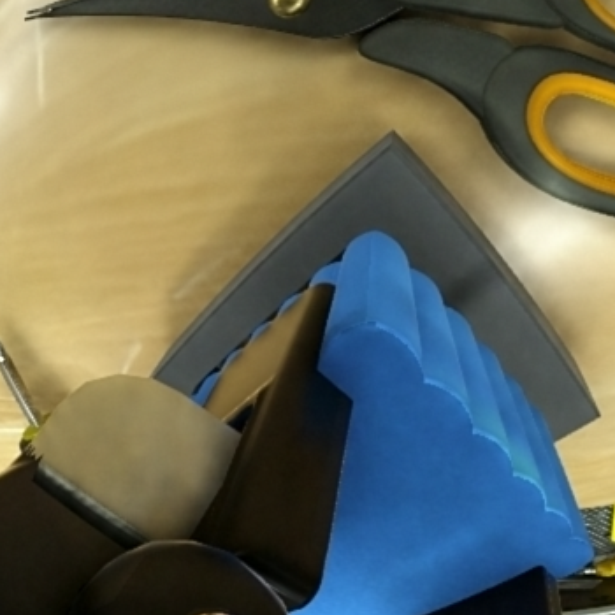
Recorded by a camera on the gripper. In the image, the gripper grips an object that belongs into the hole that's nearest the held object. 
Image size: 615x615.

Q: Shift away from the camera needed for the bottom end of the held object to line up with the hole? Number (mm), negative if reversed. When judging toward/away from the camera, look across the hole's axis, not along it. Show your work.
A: Leading end at (330, 439), hole at (337, 392)
Gap along the axis ≈ 30.3 mm
Pushed straight in, it lands at (347, 346)
Its miss has a component of 47.7 px nearer to the camera
Scale that way ≈ 3.49 px/mm
Offset = 47.7 / 3.49 = 13.7 mm
=> +13.7
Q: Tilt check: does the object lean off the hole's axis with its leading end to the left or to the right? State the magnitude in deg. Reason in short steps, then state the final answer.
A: Leading end at (330, 439)
10 mm back along its center line: (325, 480)
If it were straight, that would be at (323, 482)
The difference has a component of 1.5 px to the right
At about 6.28 px/mm, that's 1.5 / 6.28 = 0.2 mm
Its back end leans asin(0.2 / 10) = 1° that way, so its leading end points to the left
=> left, 1°
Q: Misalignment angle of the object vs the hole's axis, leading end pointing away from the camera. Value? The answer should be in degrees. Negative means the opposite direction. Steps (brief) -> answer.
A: Leading end at (330, 439)
10 mm back along its center line: (325, 480)
If it were straight, that would be at (323, 482)
The difference has a component of 1.7 px nearer to the camera
At about 4.08 px/mm, that's 1.7 / 4.08 = 0.4 mm
Its back end leans asin(0.4 / 10) = 2° that way, so its leading end points further from the camera
=> +2
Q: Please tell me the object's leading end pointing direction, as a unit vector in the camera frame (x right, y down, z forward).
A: [0.06, -0.61, 0.79]
